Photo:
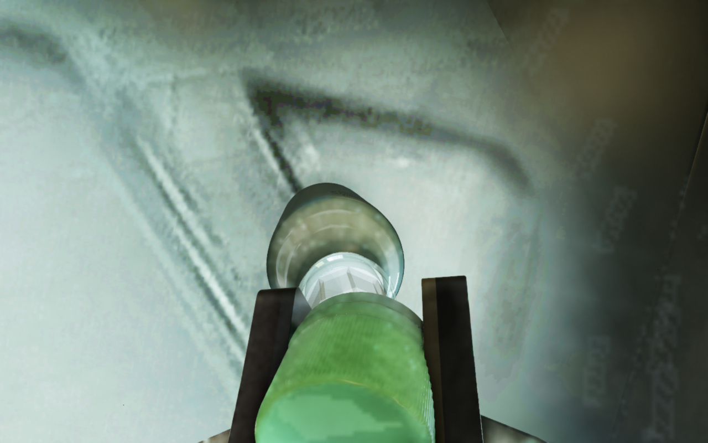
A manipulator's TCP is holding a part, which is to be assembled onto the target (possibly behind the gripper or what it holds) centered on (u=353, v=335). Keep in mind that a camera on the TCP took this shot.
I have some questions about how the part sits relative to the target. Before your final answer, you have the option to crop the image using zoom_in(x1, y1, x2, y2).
zoom_in(240, 173, 510, 443)
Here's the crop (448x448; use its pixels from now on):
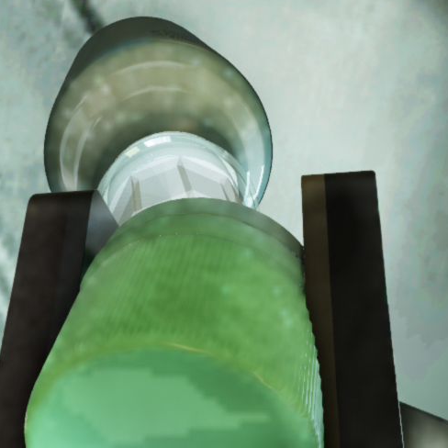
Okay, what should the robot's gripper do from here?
Swing the part's tail end 18 deg to the right and 9 deg nearer to the camera, pivoting on its leading end. Move the part 2.9 mm further from the camera. Then push it straight on.
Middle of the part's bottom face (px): (208, 299)
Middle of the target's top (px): (188, 269)
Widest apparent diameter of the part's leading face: 235 px
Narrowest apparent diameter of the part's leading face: 193 px
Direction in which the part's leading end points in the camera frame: [0.17, -0.35, 0.92]
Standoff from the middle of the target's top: 17.6 mm
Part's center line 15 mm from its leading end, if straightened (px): (228, 365)
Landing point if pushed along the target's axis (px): (191, 245)
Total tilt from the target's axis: 20 deg
